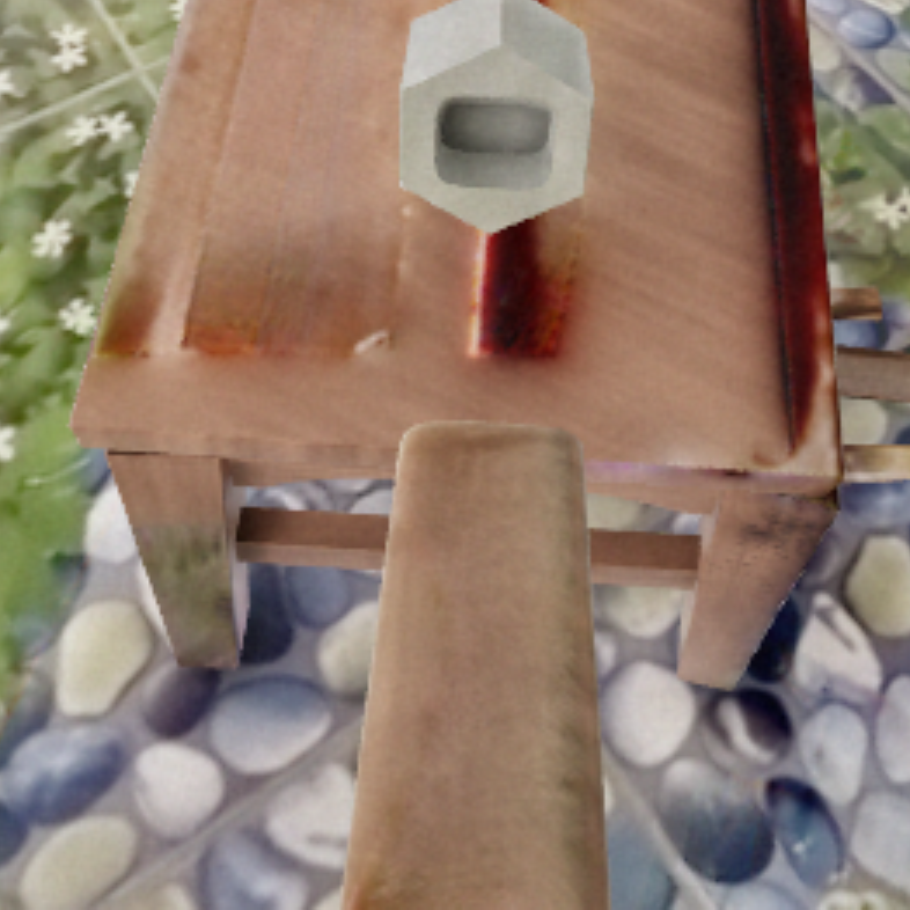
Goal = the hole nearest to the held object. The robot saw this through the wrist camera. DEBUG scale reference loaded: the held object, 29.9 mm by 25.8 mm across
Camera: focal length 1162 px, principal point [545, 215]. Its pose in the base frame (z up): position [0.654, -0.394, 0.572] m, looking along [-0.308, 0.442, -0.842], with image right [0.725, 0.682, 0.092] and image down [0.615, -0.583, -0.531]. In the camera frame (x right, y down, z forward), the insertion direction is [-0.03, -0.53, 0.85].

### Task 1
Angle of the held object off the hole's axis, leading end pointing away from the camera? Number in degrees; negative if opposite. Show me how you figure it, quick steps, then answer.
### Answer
If it were straight, the held object would be seen about 44° from end-on
It's seen about 44° from end-on
Its tail end leans 44 - 44 = 0°
Answer: 0
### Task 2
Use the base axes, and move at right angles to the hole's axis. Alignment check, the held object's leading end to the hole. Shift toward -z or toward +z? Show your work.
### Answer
Move to the right ≈ 0.0 mm, along [0.72, 0.69, 0.05]
Move further from the camera ≈ 5.6 mm, along [0.34, -0.29, -0.90]
z: 0.0 × 0.05 + 5.6 × -0.9 = -5.0 mm
Answer: -z
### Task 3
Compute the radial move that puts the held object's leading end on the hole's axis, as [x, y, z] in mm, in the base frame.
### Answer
[1.9, -1.6, -5.1]
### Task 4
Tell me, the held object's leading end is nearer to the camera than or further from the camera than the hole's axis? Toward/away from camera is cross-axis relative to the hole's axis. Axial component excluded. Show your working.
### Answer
Leading end at [490, 469], hole at [494, 144]
Gap along the axis ≈ 124.4 mm
Pushed straight in, it lands at [495, 124]
Its miss has a component of 19.3 px nearer to the camera
Scale that way ≈ 3.43 px/mm
Offset = 19.3 / 3.43 = 5.6 mm
Answer: Nearer
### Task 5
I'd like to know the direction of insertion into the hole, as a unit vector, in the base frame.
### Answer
[-0.61, 0.66, -0.44]
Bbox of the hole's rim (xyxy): [434, 95, 555, 189]
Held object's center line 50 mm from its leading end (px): [480, 743]
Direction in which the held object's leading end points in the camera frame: [-0.02, -0.52, 0.85]
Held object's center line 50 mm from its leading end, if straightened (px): [486, 745]
